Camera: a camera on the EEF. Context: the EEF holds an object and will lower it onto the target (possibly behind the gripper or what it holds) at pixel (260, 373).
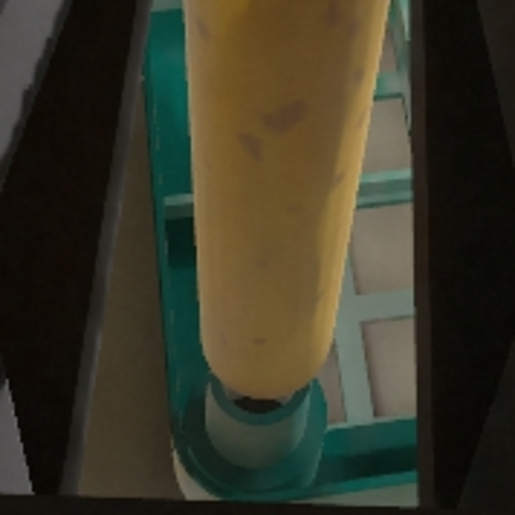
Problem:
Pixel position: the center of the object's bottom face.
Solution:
(266, 332)

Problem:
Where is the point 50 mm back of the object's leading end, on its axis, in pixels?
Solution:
(274, 211)

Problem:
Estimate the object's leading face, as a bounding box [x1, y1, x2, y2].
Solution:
[201, 268, 332, 399]

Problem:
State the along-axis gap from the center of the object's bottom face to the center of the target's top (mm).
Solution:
4.9 mm

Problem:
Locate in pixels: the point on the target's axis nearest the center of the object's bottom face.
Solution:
(261, 363)

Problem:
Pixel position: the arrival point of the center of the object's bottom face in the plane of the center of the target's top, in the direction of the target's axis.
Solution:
(265, 343)

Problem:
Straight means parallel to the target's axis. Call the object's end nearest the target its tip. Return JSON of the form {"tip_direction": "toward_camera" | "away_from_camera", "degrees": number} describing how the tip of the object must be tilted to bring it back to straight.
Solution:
{"tip_direction": "toward_camera", "degrees": 2}

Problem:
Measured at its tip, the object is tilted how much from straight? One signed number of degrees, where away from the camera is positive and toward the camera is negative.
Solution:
+2°

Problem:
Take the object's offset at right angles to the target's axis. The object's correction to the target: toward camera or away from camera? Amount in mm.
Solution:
Toward camera, 4.7 mm.

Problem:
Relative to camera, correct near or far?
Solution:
Near

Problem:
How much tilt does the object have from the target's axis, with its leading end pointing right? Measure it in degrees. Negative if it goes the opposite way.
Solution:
1
